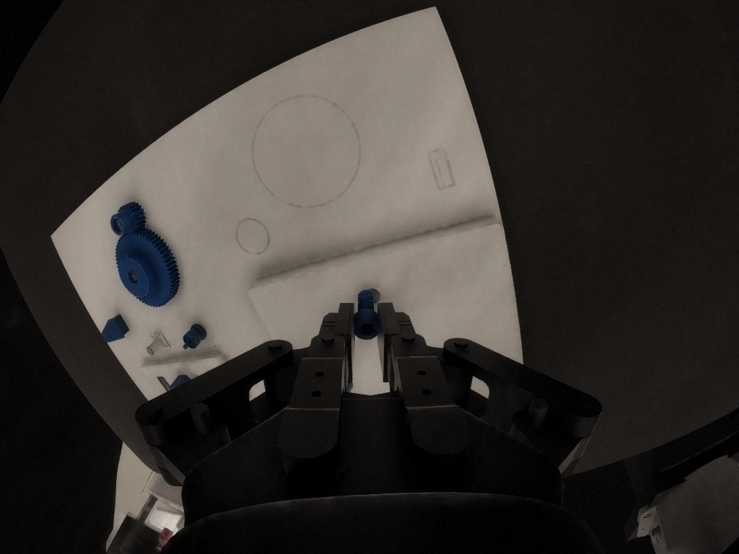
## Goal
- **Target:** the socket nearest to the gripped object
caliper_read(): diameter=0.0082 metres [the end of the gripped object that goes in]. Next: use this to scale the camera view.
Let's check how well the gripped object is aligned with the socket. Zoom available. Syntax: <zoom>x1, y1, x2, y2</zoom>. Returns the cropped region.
<zoom>310, 260, 410, 360</zoom>
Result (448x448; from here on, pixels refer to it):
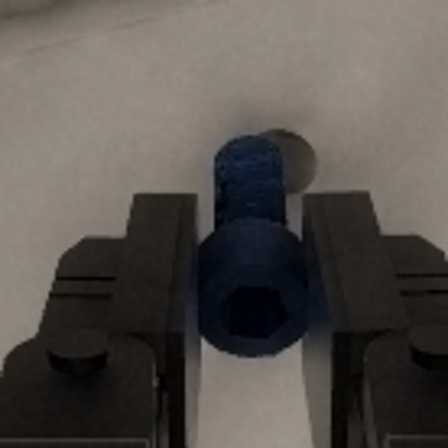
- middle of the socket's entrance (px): [279, 163]
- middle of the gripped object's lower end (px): [248, 161]
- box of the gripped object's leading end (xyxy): [213, 133, 282, 189]
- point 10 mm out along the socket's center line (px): [266, 205]
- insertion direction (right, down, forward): [0.16, -0.44, 0.88]
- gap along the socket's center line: 4 mm
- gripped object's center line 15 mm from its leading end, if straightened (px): [224, 228]
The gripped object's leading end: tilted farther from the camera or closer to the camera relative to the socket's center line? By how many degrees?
0 degrees
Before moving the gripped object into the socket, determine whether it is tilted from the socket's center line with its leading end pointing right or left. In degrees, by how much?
11 degrees left
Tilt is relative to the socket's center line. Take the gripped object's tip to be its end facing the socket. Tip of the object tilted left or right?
Left
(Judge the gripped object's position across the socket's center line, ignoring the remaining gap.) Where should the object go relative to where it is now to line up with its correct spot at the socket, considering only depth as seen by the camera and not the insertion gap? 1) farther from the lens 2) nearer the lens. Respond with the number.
1
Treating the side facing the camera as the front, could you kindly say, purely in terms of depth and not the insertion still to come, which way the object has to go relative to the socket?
Toward the back
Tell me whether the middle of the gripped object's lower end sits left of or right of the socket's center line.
left
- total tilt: 11 degrees
